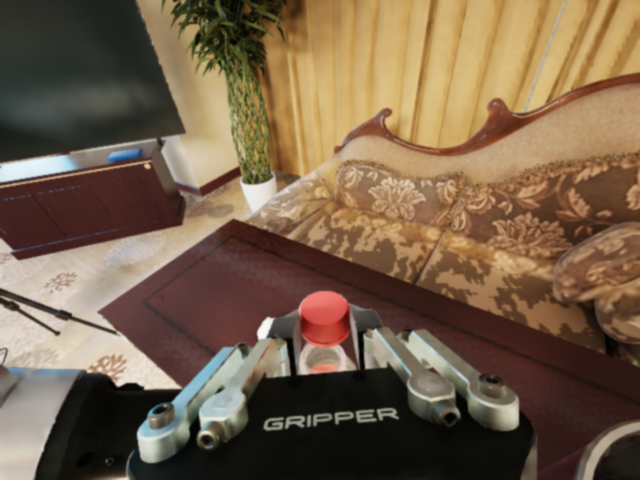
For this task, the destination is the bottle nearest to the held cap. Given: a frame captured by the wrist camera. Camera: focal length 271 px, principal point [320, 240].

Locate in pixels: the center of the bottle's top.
[322, 360]
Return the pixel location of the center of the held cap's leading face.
[325, 326]
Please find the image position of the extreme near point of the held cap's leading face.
[328, 347]
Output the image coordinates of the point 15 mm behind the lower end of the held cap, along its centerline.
[324, 309]
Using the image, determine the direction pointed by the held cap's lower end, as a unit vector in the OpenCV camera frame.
[0.06, 0.85, 0.52]
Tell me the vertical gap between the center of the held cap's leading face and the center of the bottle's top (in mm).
30.7 mm
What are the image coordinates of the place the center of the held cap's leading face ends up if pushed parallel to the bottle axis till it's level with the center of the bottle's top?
[328, 352]
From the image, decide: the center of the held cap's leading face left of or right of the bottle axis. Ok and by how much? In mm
right, 4.4 mm
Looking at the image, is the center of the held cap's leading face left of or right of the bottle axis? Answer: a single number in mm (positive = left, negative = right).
-4.4
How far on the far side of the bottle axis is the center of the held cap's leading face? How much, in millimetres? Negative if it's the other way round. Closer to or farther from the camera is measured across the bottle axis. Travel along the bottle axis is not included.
+5.3
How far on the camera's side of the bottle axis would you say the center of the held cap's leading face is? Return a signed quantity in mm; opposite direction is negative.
-5.3
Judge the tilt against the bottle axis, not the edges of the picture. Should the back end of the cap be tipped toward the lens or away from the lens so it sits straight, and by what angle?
Toward the lens, 7°
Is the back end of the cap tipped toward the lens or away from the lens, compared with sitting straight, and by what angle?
Away from the lens, 7°
